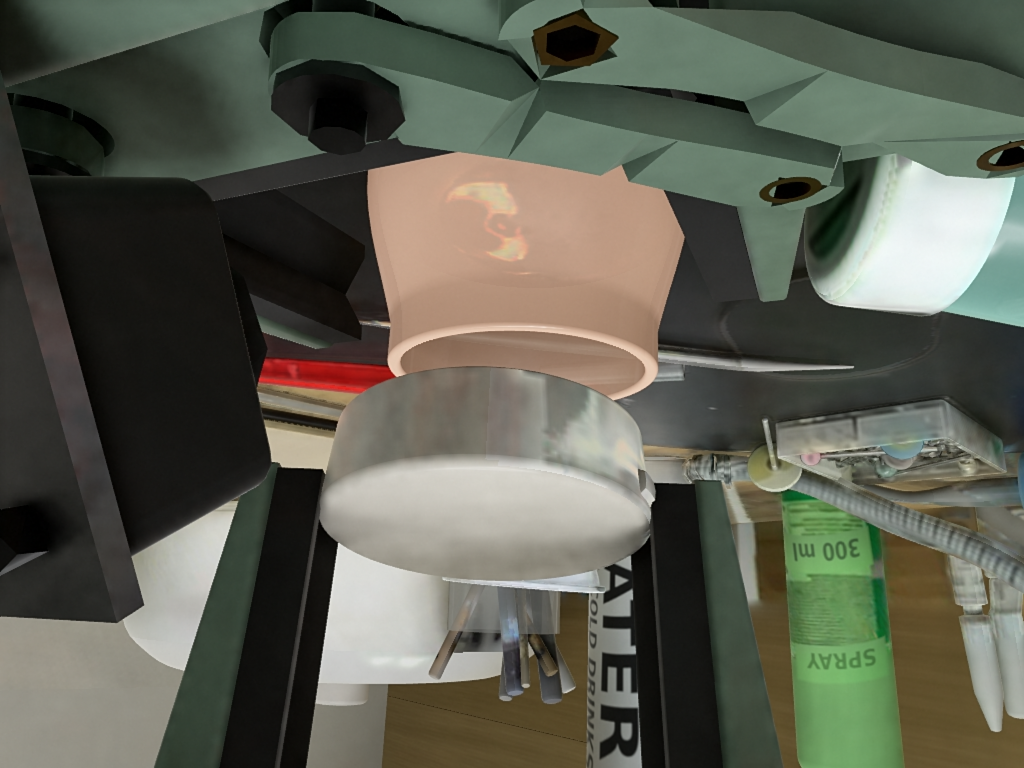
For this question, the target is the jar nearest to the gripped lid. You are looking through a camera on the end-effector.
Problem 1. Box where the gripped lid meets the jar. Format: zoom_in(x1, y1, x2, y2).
zoom_in(200, 190, 740, 730)
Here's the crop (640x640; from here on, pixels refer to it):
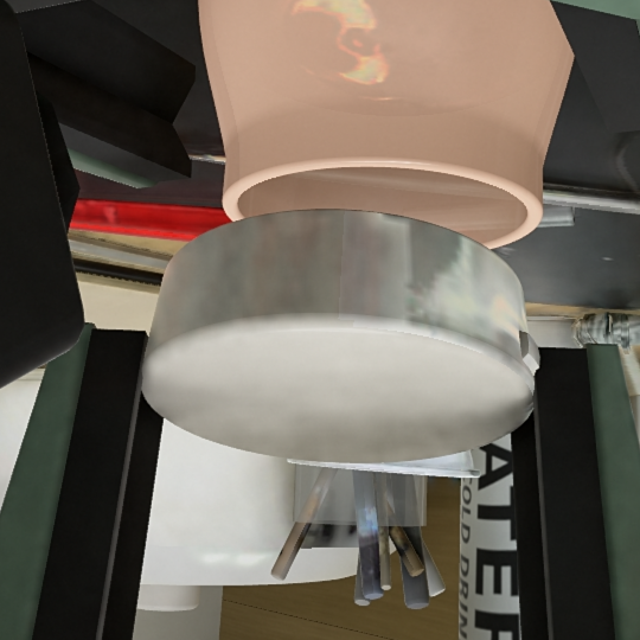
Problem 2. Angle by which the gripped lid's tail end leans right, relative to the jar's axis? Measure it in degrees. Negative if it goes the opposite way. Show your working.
Leading end at [343, 301]
10 mm back along its center line: [340, 360]
If it were straight, that would be at [340, 364]
The difference has a component of 0.0 px left
At about 6.5 px/mm, that's 0.0 / 6.5 = 0.0 mm
Its tail end leans asin(0.0 / 10) = 0° that way
Final answer: 0
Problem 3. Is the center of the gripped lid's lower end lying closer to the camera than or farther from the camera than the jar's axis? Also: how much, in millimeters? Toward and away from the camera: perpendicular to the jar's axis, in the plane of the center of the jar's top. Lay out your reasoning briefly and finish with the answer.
Leading end at [343, 301], jar at [381, 219]
Gap along the axis ≈ 12.2 mm
Pushed straight on, it lands at [347, 227]
Its miss has a component of 10.2 px farther from the camera
Scale that way ≈ 1.84 px/mm
Offset = 10.2 / 1.84 = 5.5 mm
Final answer: 5.5 mm farther
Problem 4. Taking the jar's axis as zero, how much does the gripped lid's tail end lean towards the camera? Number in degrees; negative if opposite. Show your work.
If it were straight, the gripped lid would be seen about 78° from end-on
It's seen about 64° from end-on
Its tail end leans 78 - 64 = 14° closer to the camera, so its leading end points farther from the camera
Final answer: 14
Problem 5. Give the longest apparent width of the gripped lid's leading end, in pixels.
361
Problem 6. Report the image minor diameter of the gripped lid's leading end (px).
161
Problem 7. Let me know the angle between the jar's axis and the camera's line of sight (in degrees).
73
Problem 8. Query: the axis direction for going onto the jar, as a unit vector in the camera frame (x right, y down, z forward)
[0.04, -0.96, 0.29]
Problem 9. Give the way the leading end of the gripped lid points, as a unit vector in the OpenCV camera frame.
[0.03, -0.86, 0.51]
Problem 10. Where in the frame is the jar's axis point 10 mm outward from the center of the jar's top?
[379, 281]
